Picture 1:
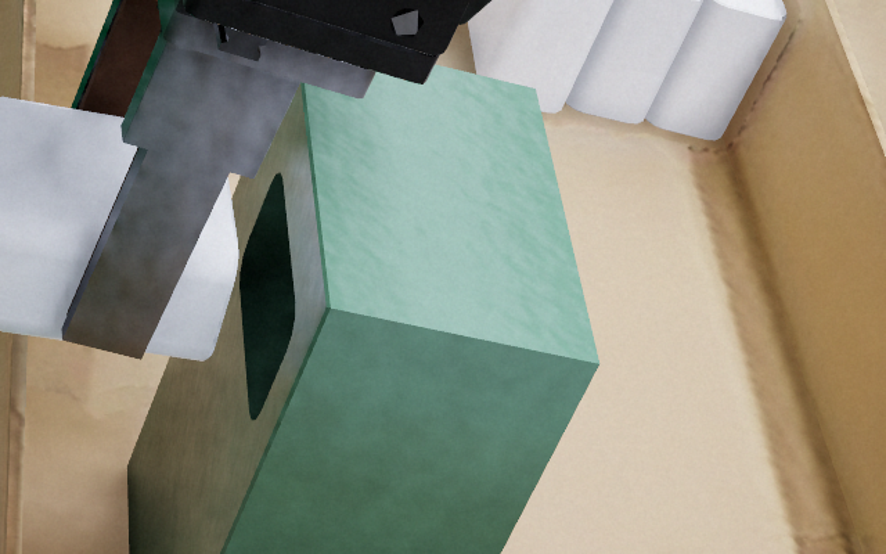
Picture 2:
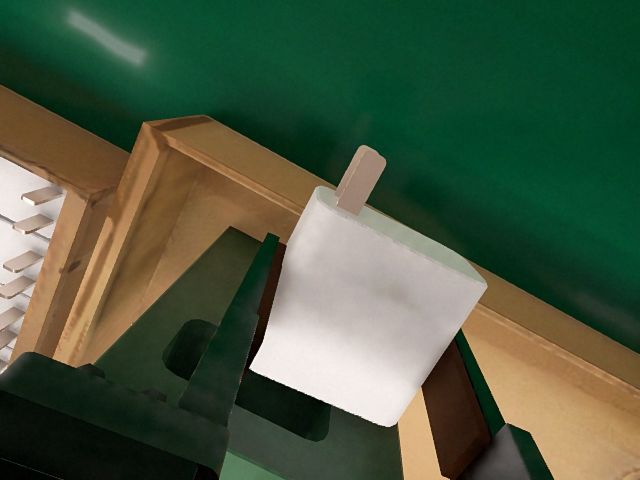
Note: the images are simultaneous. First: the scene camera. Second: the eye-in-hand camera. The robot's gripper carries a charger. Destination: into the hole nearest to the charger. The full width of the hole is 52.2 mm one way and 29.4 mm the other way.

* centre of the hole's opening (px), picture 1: (266, 294)
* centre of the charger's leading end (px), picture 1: (215, 245)
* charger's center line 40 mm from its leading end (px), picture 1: (21, 214)
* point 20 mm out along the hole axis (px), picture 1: (169, 274)
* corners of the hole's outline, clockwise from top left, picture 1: (280, 158), (297, 325), (250, 435), (237, 265)
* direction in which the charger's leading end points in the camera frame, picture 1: [0.95, 0.15, 0.28]
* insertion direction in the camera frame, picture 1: [0.93, 0.20, 0.30]
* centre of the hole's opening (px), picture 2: (253, 375)
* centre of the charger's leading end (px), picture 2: (317, 371)
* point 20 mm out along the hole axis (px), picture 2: (282, 323)
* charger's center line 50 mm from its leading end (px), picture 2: (400, 230)
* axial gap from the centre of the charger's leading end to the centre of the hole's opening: 8.8 mm
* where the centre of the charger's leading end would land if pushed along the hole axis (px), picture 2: (304, 392)
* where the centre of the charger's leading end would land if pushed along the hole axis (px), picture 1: (256, 254)
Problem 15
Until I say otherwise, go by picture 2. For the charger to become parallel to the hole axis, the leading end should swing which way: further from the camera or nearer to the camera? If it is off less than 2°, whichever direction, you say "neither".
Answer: further
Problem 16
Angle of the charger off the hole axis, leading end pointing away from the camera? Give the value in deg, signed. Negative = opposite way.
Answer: -3
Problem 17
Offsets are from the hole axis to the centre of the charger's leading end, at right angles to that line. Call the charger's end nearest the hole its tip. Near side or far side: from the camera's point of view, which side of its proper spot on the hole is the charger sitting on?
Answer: Far side
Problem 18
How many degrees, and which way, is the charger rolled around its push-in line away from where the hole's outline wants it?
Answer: 5° counterclockwise.
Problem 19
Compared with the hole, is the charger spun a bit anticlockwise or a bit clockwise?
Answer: anticlockwise
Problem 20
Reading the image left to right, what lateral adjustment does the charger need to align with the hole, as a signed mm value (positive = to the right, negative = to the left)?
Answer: -16.0 mm
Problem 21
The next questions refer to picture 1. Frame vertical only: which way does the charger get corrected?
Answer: Toward the bottom
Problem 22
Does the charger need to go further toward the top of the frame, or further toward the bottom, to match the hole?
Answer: Further toward the bottom
